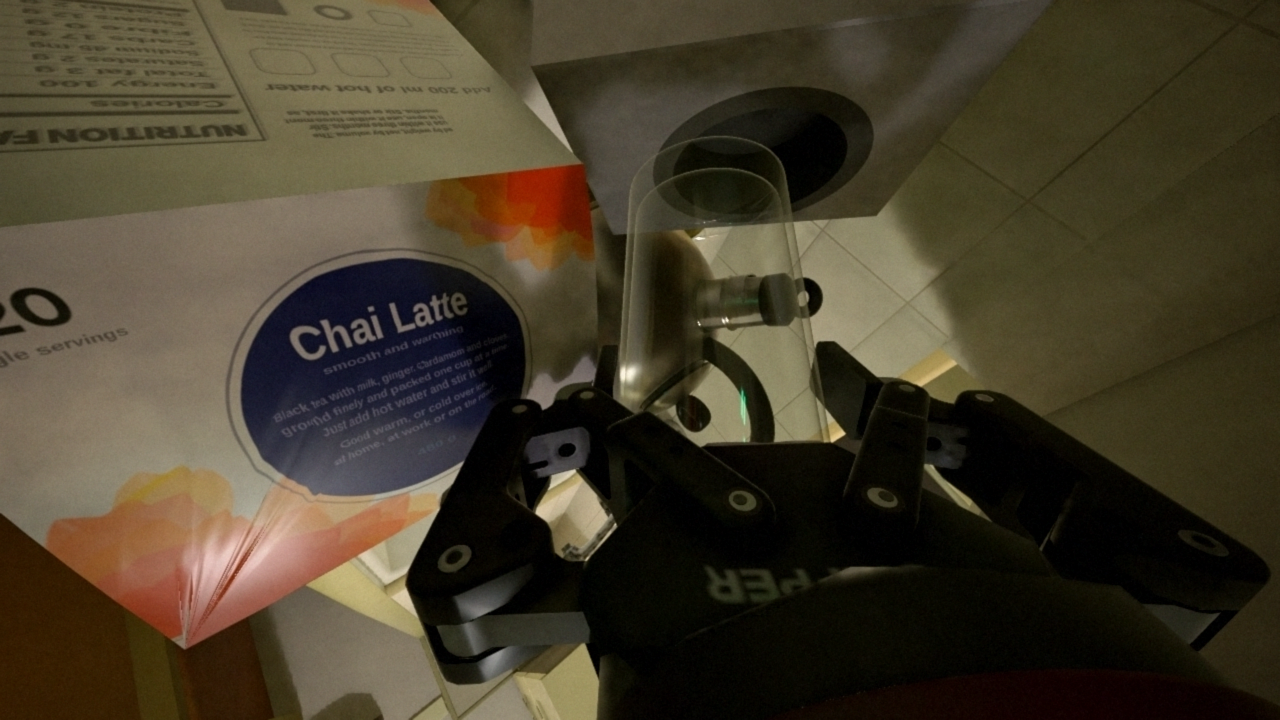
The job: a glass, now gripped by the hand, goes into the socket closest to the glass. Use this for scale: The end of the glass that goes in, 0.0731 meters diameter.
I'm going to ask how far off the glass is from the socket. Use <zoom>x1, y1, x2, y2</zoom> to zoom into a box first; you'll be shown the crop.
<zoom>480, 0, 930, 450</zoom>
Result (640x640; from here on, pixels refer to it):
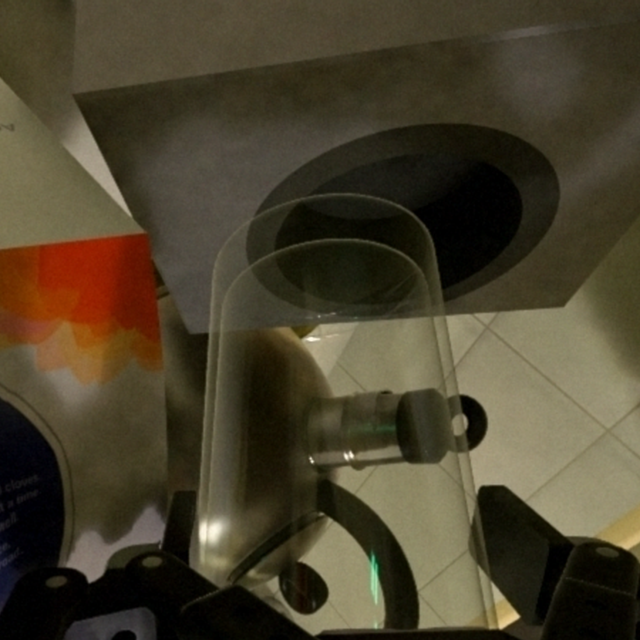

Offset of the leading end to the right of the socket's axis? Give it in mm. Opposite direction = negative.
-22.8

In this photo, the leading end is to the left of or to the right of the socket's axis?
left

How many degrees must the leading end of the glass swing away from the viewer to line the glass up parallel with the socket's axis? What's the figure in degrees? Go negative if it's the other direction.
-1

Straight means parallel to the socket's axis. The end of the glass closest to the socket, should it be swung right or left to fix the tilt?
It should be swung right.

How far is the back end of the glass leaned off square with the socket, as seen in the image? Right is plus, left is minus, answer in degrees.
2°
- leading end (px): (319, 263)
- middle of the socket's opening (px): (391, 244)
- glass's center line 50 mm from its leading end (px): (327, 412)
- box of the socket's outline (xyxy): [274, 154, 522, 304]
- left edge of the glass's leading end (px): (220, 279)
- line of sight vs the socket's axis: 57 degrees
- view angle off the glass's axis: 57 degrees
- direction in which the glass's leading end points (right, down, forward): [-0.02, -0.98, 0.17]
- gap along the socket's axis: 6.4 mm
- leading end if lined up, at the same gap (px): (392, 262)
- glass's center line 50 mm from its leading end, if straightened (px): (322, 413)
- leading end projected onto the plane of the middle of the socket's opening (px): (318, 245)
